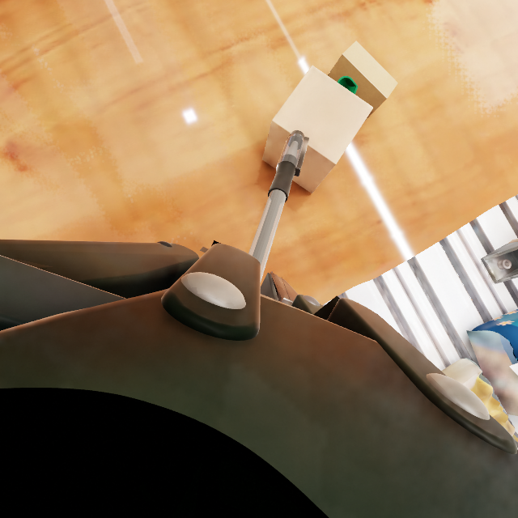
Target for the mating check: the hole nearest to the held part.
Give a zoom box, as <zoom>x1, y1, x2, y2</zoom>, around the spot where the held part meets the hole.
<zoom>230, 50, 390, 210</zoom>
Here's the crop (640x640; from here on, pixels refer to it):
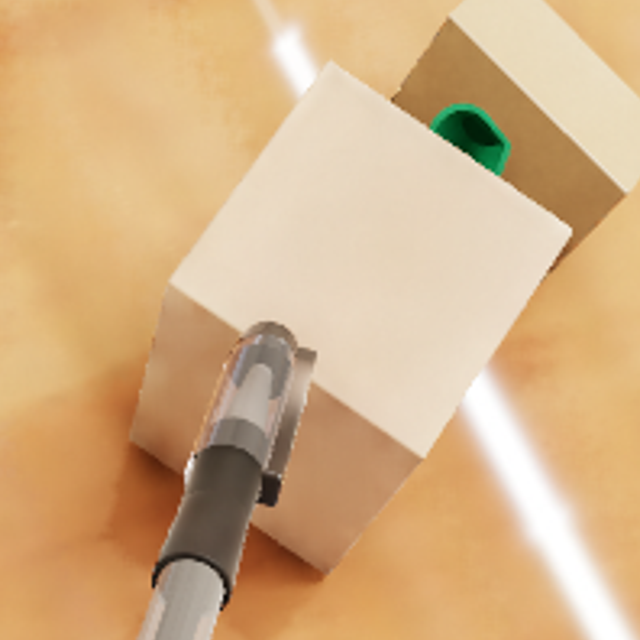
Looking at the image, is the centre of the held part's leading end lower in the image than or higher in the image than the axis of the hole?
Higher
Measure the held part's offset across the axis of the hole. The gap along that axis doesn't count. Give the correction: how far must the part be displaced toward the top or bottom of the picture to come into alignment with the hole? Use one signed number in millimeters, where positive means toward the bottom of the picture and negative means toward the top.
+7.3 mm
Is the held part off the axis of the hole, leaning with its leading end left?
Yes
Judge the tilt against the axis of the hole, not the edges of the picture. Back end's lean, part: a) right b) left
a
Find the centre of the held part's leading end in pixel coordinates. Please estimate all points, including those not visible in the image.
(275, 351)
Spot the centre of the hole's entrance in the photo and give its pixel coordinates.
(467, 146)
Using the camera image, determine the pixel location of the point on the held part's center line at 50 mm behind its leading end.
(221, 520)
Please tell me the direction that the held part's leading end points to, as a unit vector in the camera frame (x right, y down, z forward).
[0.24, -0.75, 0.61]
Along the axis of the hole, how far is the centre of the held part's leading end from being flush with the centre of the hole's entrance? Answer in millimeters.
104.6 mm
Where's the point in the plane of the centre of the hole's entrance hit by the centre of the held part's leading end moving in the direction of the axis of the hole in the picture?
(489, 114)
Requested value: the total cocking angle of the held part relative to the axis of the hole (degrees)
17°
